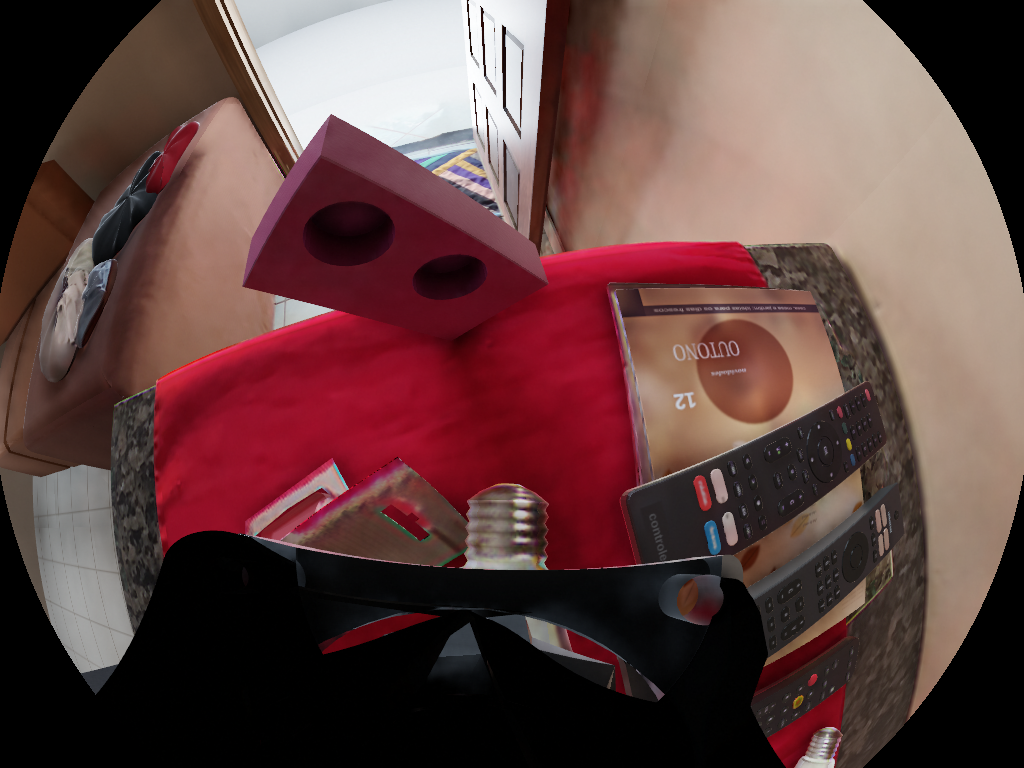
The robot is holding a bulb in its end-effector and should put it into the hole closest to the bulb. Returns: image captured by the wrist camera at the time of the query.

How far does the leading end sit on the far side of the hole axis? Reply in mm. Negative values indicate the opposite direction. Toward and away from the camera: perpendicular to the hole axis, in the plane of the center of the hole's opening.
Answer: 0.1
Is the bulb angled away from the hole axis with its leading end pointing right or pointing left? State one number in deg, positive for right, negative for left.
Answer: 15
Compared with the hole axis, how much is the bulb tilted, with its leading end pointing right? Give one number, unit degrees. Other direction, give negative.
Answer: 15
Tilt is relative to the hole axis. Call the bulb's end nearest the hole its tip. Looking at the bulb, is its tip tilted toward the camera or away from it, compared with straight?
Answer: away
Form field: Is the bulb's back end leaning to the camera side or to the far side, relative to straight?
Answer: The back end leans 6° to the camera side.
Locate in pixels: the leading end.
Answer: (508, 485)
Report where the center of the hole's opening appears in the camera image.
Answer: (450, 278)
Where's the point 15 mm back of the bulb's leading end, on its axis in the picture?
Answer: (506, 530)
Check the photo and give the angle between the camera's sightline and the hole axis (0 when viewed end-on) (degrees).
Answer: 55
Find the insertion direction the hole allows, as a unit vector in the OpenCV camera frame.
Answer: [-0.23, -0.93, 0.29]
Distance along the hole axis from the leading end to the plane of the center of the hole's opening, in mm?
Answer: 80.8 mm
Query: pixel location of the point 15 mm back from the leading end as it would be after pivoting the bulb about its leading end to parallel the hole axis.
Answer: (519, 529)
